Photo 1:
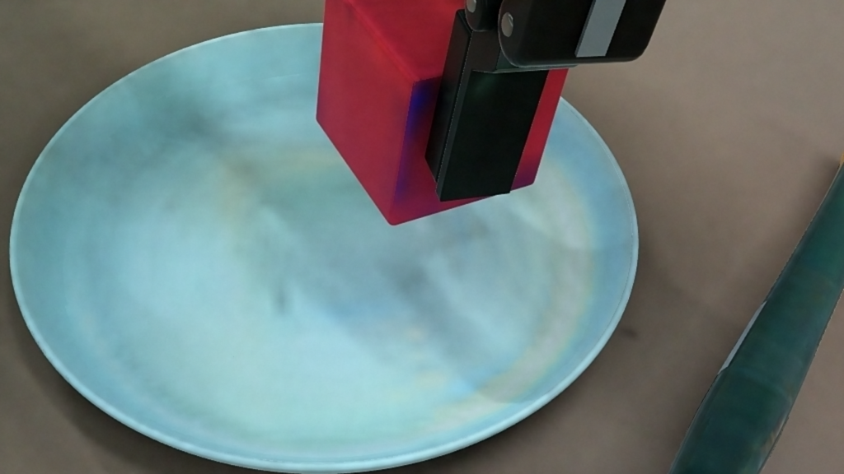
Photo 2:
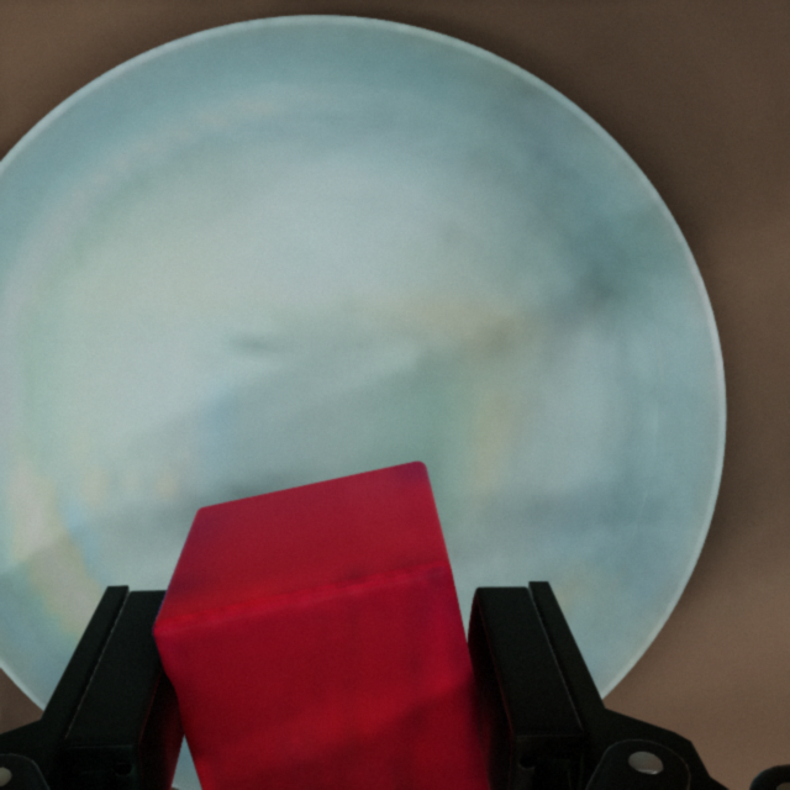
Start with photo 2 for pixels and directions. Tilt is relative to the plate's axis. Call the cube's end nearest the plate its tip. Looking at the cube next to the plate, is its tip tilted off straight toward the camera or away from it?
Its tip is tilted off toward the camera.
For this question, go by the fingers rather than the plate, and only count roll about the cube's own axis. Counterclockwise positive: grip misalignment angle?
+13°
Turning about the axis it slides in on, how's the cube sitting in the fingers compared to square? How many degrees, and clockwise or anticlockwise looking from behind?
13 degrees anticlockwise
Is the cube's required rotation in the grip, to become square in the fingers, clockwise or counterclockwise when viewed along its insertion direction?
Clockwise
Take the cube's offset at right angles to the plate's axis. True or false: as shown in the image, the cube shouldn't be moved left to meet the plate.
False
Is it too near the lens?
No
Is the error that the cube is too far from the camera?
Yes
